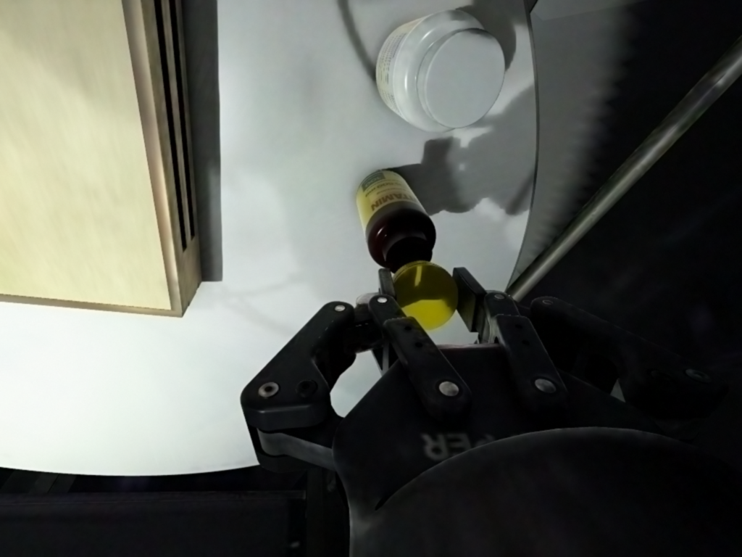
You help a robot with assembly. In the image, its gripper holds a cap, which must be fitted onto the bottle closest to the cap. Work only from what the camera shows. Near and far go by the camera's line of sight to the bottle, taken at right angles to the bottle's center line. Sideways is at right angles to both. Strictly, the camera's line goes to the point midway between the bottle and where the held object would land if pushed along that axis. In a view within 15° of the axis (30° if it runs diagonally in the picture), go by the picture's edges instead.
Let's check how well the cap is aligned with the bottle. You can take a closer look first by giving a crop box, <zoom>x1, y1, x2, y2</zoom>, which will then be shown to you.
<zoom>330, 190, 490, 350</zoom>
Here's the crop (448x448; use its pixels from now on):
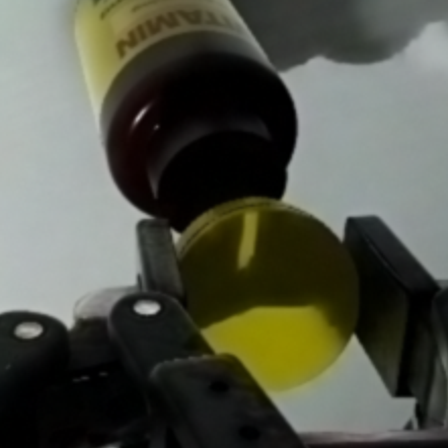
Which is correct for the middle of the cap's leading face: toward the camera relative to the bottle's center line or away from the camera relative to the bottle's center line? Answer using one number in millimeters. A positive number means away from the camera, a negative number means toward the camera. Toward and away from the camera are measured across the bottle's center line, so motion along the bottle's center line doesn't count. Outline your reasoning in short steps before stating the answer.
Leading end at [253, 286], bottle at [222, 188]
Gap along the axis ≈ 26.9 mm
Pushed straight on, it lands at [223, 216]
Its miss has a component of 25.7 px away from the camera
Scale that way ≈ 3.24 px/mm
Offset = 25.7 / 3.24 = 7.9 mm
Answer: 7.9
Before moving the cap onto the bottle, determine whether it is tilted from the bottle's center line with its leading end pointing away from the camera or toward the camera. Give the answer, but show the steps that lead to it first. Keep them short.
If it were straight, the cap would be seen about 44° from end-on
It's seen about 17° from end-on
Its rear end leans 44 - 17 = 27° toward the camera, so its leading end points away from the camera
Answer: Away
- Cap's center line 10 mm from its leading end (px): [262, 298]
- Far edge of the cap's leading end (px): [290, 364]
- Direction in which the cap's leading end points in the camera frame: [-0.02, -0.19, 0.98]
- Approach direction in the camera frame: [-0.14, -0.61, 0.78]
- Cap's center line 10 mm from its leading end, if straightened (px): [265, 317]
